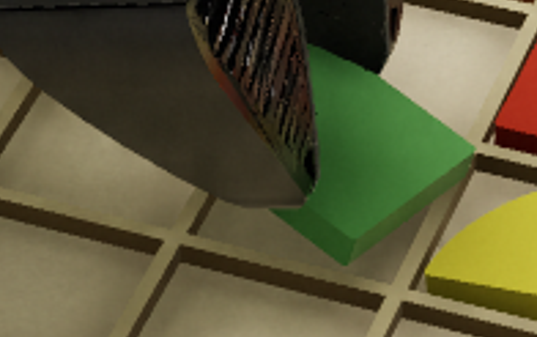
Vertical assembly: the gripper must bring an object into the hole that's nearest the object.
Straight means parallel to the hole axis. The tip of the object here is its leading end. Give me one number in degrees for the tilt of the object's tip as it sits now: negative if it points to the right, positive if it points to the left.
+13°
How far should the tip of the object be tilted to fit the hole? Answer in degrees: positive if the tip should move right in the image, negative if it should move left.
+13°
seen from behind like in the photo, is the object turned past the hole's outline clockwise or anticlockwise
clockwise
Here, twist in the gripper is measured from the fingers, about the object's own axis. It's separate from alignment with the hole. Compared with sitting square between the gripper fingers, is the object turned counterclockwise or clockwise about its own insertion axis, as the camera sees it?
Clockwise
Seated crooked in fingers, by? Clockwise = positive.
+18°
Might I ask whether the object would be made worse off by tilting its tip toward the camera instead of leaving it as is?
No
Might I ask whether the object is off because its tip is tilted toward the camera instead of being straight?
No
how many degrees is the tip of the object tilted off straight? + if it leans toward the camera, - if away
-3°
